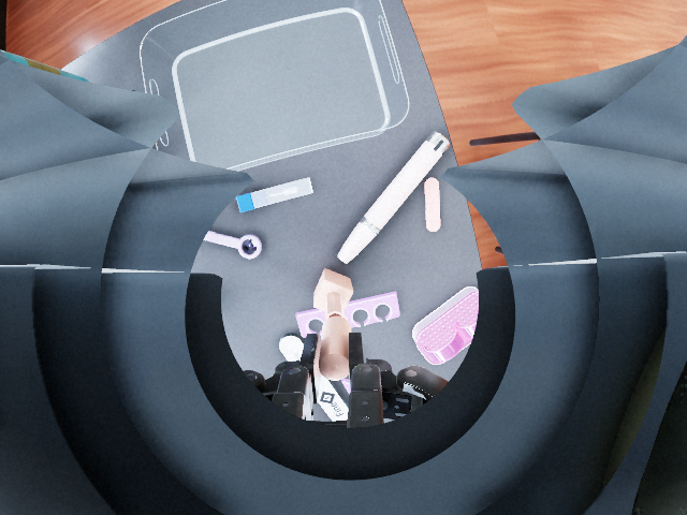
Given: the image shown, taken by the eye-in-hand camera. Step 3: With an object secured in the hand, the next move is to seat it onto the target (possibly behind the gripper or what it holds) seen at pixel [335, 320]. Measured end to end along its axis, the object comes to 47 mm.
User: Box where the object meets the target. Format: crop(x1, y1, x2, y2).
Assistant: crop(280, 240, 390, 350)
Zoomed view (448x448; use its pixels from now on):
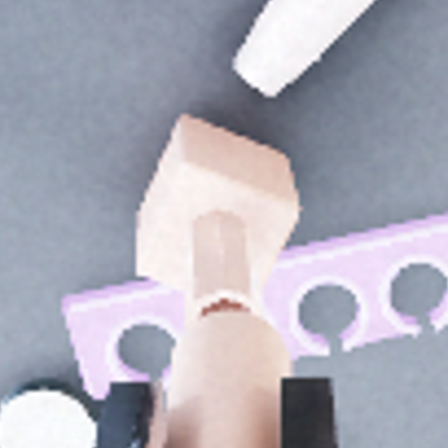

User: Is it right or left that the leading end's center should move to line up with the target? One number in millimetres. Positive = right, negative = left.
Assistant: -0.4

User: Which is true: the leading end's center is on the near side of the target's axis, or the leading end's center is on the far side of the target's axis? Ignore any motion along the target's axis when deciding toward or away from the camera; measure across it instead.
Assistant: Near side
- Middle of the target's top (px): (225,326)
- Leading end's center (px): (231,364)
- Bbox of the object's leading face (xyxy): [172, 310, 290, 416]
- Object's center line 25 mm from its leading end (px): (227,439)
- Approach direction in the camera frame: [-0.06, -0.22, 0.97]
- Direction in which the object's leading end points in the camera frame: [0.01, -0.22, 0.97]
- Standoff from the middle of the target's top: 25.1 mm
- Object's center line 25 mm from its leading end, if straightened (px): (238,439)
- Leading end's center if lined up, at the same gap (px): (231,390)
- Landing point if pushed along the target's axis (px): (225,303)
